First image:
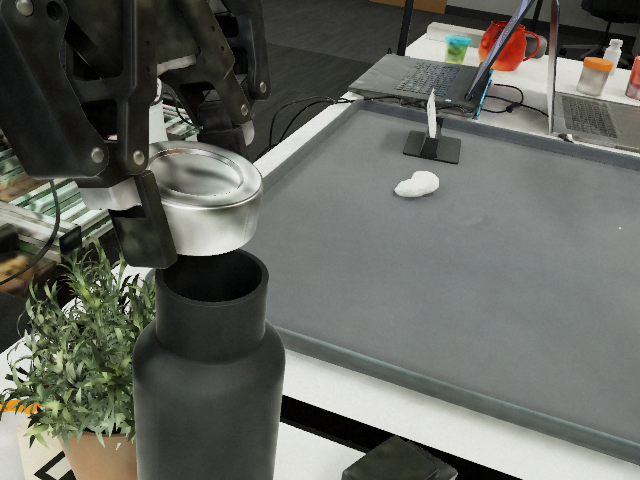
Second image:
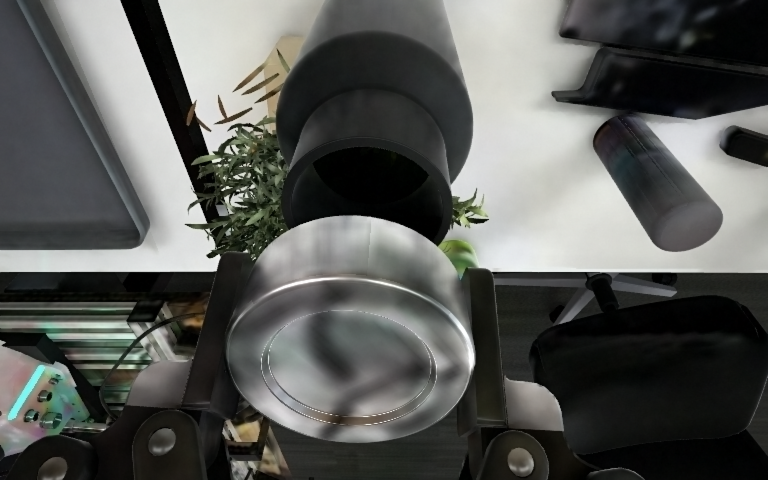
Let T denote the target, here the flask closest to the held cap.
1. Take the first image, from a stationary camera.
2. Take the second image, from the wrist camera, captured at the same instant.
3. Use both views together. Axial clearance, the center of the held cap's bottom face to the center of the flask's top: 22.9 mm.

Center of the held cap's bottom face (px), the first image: (189,217)
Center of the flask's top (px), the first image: (212,272)
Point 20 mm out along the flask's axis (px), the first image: (213,232)
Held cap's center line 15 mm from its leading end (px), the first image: (193,186)
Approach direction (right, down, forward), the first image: [-0.11, 0.86, 0.49]
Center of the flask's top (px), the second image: (366,214)
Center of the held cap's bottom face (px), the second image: (356,305)
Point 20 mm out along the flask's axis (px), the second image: (361,263)
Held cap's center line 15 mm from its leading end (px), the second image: (351,348)
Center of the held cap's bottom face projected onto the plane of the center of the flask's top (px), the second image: (362,247)
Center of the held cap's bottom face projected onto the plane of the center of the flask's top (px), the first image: (189,262)

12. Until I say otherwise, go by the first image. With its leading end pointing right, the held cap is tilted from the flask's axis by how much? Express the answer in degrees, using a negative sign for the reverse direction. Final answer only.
-5.8

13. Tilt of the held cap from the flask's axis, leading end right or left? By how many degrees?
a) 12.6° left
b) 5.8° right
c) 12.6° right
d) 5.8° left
d

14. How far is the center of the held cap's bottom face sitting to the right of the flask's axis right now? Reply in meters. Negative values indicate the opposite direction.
-0.010

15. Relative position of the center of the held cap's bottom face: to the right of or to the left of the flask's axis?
Left

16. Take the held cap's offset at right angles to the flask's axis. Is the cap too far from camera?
Yes

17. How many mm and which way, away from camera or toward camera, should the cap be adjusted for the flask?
8 mm toward the camera.

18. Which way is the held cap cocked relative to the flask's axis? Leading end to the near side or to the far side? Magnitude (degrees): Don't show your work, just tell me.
4.2° to the far side
